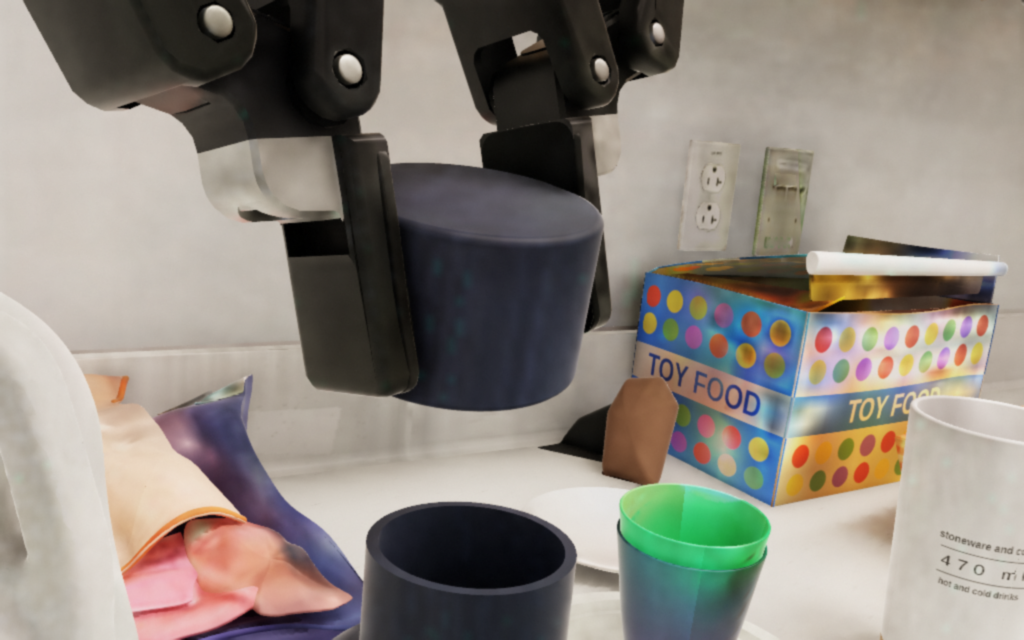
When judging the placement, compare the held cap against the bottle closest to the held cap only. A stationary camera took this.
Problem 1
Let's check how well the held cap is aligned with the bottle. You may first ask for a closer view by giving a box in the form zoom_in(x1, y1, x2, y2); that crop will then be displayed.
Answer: zoom_in(150, 80, 710, 640)
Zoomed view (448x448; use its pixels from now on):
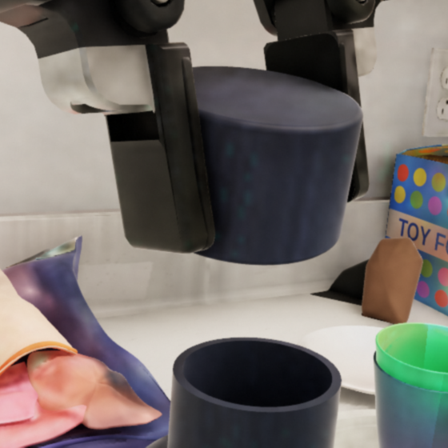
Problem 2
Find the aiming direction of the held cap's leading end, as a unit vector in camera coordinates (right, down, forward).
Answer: [-0.15, 0.91, 0.38]
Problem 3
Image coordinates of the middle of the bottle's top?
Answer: (257, 370)
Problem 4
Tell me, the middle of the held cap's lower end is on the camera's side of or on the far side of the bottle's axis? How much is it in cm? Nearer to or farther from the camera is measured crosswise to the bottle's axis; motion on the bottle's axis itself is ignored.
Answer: Far side, 0.5 cm
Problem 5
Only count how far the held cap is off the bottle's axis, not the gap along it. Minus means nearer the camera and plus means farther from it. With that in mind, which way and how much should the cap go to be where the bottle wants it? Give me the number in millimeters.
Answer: -5 mm
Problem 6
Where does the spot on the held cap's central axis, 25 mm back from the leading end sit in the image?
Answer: (258, 107)
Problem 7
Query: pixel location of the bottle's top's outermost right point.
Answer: (342, 377)
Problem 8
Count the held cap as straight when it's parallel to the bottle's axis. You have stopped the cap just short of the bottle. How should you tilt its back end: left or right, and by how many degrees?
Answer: Left, 3°
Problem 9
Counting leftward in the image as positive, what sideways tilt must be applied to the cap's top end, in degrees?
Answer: 3°
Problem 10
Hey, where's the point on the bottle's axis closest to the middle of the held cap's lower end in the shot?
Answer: (270, 227)
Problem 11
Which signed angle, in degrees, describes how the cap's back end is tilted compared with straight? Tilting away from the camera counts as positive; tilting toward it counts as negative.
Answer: -11°
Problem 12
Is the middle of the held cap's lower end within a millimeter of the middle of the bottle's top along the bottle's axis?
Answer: No
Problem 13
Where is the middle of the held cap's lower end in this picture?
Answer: (242, 219)
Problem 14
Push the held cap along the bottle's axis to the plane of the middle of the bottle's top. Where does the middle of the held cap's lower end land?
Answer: (231, 358)
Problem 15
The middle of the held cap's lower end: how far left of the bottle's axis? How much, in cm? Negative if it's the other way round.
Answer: 0.6
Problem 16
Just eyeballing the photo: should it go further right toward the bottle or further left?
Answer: It should go further right.
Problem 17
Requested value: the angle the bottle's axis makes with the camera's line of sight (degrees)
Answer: 65°
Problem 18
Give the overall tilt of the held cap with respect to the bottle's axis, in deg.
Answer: 11°
